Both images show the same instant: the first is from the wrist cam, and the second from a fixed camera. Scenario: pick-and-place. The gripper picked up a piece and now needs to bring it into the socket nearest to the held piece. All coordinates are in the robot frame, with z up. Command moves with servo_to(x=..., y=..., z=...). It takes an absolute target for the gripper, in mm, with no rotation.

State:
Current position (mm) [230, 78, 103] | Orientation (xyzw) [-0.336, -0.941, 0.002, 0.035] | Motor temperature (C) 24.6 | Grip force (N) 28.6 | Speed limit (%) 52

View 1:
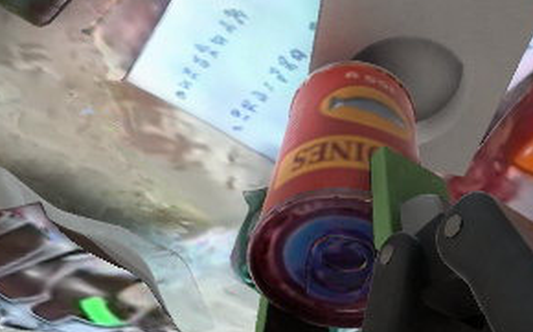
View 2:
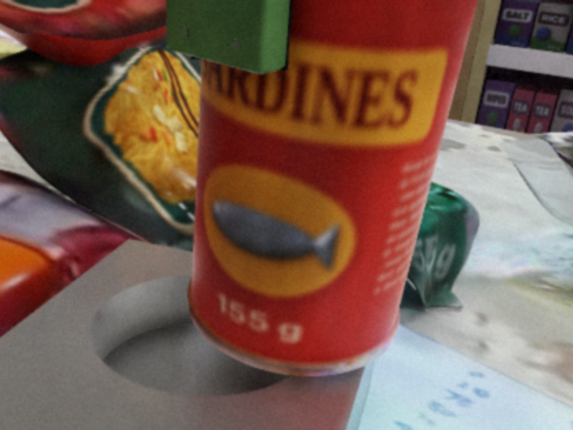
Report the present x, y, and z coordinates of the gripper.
[230, 78, 103]

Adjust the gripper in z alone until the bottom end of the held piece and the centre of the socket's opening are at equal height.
servo_to(x=230, y=78, z=99)
